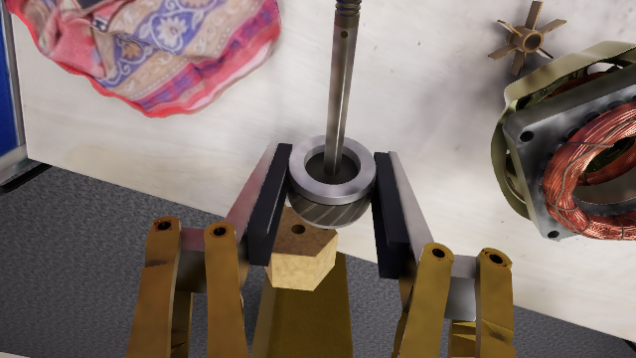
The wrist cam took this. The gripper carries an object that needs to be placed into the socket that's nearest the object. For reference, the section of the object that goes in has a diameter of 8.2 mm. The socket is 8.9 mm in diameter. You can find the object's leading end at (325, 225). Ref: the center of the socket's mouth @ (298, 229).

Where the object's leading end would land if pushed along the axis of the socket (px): (325, 229)
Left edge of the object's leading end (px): (319, 224)
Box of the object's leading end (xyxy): [319, 219, 332, 230]

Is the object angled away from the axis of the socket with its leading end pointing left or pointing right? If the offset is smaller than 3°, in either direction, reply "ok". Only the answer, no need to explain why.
ok

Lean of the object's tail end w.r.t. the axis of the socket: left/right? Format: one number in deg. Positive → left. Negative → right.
+1
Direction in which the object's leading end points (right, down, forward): [-0.04, 0.66, 0.75]

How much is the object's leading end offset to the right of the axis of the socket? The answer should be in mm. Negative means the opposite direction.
+16.8

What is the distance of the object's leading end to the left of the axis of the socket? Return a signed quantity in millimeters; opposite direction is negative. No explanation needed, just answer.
-16.8

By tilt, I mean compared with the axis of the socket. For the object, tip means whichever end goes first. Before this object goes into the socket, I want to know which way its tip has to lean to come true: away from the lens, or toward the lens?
Toward the lens

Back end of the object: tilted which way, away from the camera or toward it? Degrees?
Toward the camera, 15°
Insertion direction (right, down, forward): [-0.06, 0.83, 0.55]
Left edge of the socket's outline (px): (291, 228)

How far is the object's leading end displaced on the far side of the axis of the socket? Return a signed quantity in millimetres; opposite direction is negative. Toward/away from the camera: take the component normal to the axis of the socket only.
+1.1
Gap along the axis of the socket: 3.8 mm
